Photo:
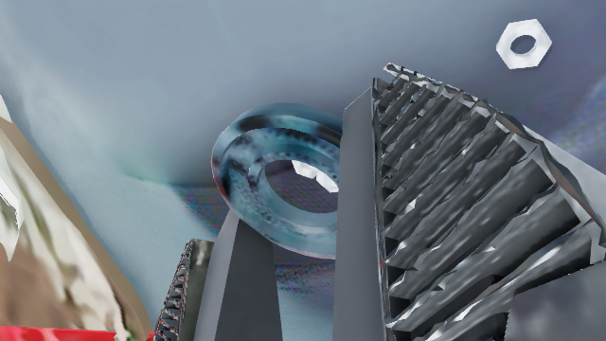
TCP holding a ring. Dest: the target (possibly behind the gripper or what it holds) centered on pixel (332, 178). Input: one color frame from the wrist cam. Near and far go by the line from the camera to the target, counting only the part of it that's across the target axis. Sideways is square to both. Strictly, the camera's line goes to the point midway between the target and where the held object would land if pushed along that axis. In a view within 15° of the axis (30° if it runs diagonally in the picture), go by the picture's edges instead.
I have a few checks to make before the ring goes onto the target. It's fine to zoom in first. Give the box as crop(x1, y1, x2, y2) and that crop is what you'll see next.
crop(160, 30, 460, 330)
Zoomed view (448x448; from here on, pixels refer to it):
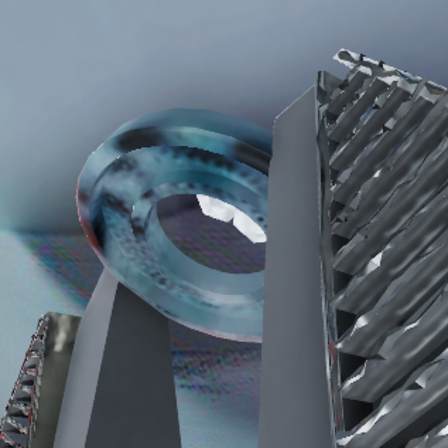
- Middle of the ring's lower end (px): x=218, y=227
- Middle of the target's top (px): x=257, y=222
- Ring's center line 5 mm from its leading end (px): x=208, y=247
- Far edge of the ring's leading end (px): x=176, y=293
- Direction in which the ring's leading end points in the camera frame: [0.34, -0.66, 0.67]
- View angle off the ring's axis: 49°
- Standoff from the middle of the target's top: 7 mm
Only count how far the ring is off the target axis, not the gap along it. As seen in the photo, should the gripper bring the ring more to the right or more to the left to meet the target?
It should bring it more to the right.
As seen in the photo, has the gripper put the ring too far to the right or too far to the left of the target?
It has put it too far to the left.
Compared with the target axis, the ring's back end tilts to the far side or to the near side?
Far side
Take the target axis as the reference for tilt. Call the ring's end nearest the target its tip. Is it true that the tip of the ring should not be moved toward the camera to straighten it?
Yes
